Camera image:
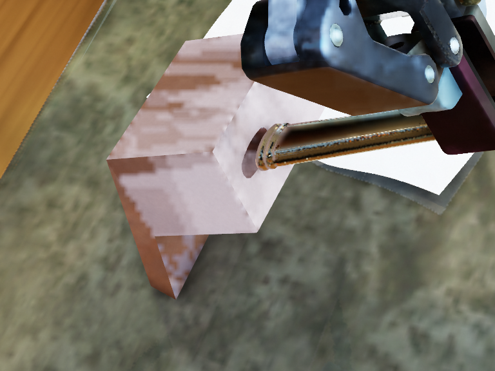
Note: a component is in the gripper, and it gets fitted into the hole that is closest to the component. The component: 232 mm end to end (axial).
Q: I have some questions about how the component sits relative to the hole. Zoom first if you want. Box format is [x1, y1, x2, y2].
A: [195, 0, 495, 300]
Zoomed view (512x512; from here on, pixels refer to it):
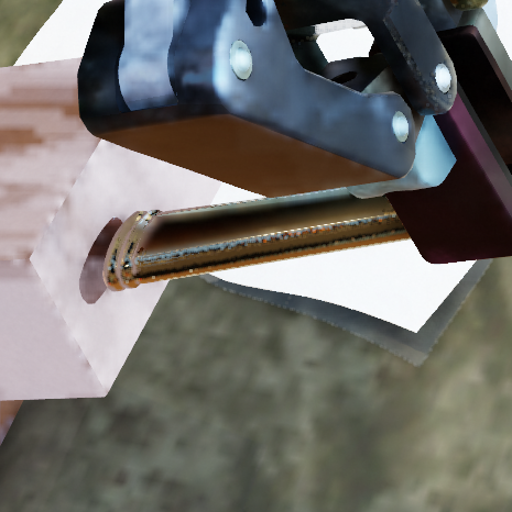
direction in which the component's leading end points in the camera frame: [-0.79, 0.11, 0.60]
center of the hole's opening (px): (103, 260)
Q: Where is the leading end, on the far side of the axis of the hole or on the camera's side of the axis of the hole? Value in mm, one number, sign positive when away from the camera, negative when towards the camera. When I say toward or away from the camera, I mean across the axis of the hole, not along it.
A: -1
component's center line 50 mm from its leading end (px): (324, 221)
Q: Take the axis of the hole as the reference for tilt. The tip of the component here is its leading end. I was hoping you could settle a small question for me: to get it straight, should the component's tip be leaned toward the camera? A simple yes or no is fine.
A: Yes
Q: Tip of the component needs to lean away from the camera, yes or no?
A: No
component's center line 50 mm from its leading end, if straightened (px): (331, 236)
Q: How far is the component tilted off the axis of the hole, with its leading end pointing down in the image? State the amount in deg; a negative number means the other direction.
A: 4
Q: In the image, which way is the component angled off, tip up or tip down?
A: Tip down
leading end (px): (117, 253)
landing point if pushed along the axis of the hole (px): (100, 254)
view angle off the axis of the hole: 56 degrees
